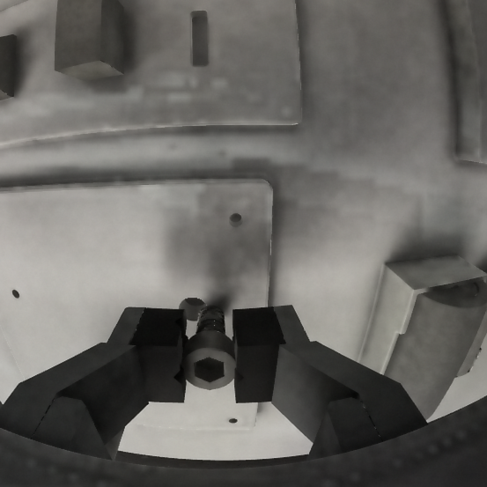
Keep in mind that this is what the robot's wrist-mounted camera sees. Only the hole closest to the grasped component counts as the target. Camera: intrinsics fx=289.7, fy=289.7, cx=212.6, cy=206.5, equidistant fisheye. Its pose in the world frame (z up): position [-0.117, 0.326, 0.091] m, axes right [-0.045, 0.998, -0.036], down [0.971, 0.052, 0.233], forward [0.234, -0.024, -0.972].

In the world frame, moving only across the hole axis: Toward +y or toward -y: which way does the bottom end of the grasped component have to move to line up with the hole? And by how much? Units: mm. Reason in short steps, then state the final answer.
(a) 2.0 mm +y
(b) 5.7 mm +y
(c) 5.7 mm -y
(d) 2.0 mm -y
Move to the right ≈ -5.8 mm, along [0.07, 1.00, 0.00]
Move away from the viewer ≈ -1.1 mm, along [1.00, -0.07, 0.00]
y: -5.8 × 1.0 + -1.1 × -0.07 = -5.7 mm
So: c
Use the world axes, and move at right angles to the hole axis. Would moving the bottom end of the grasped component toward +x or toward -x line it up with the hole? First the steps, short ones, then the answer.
Move to the right ≈ -5.8 mm, along [0.07, 1.00, 0.00]
Move away from the viewer ≈ -1.1 mm, along [1.00, -0.07, 0.00]
x: -5.8 × 0.07 + -1.1 × 1.0 = -1.5 mm
So: -x
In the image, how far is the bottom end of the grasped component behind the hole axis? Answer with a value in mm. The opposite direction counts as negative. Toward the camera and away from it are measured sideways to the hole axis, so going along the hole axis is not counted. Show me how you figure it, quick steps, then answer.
Leading end at (211, 316), hole at (193, 309)
Gap along the axis ≈ 0.8 mm
Pushed straight in, it lands at (211, 314)
Its miss has a component of 2.8 px away from the viewer
Scale that way ≈ 2.57 px/mm
Offset = 2.8 / 2.57 = 1.1 mm
So: +1.1
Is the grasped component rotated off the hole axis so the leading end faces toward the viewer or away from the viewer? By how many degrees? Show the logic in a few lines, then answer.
If it were straight, the grasped component would be seen about 35° from end-on
It's seen about 27° from end-on
Its back end leans 35 - 27 = 8° toward the viewer, so its leading end points away from the viewer
So: 8 degrees away
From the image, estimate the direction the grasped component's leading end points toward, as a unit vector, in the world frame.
[0.15, -0.02, -0.99]
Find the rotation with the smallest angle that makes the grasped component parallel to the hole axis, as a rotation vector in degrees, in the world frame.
[1, 8, 0]
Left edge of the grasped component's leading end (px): (198, 314)
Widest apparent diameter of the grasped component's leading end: 26 px
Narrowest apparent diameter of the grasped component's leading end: 23 px
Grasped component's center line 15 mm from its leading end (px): (210, 340)
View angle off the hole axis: 34 degrees
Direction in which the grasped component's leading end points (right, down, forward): [0.01, -0.09, 1.00]
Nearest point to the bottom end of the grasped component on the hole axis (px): (193, 311)
